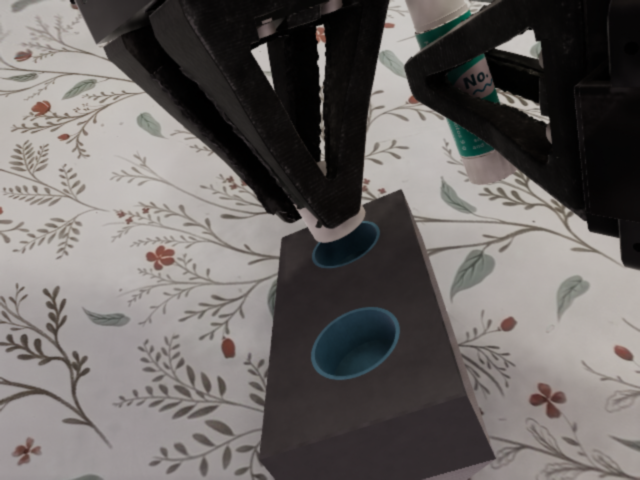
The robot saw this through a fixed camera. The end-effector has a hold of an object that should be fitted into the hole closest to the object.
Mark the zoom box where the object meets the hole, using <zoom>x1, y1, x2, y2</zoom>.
<zoom>280, 190, 400, 310</zoom>
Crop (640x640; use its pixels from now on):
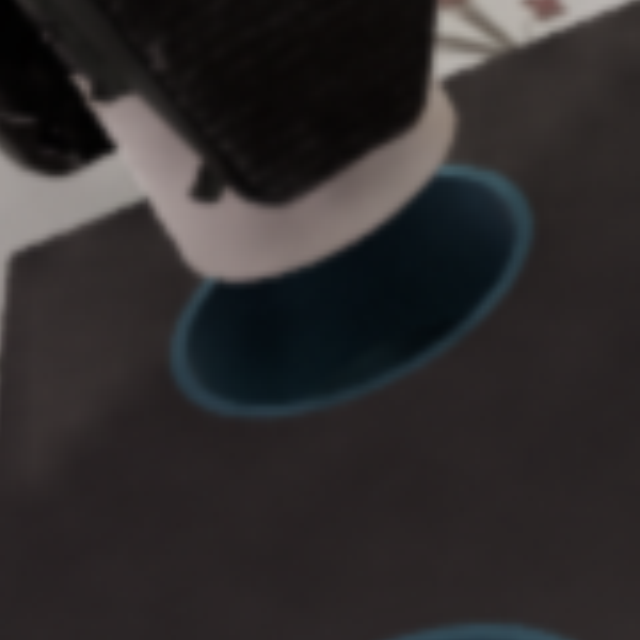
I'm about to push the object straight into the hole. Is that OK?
No. Swing the object's tail end 3 deg to the right and 2 deg nearer to the camera, pivoting on its leading end. Move the object 1.4 mm to the left. Then push it straight in.
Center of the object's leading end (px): (318, 183)
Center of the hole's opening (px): (348, 286)
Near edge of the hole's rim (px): (391, 371)
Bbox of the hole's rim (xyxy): [185, 175, 515, 405]
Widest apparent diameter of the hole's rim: 359 px
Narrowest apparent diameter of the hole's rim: 180 px
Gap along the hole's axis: 7.1 mm
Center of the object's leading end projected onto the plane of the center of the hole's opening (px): (362, 268)
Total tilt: 4 deg
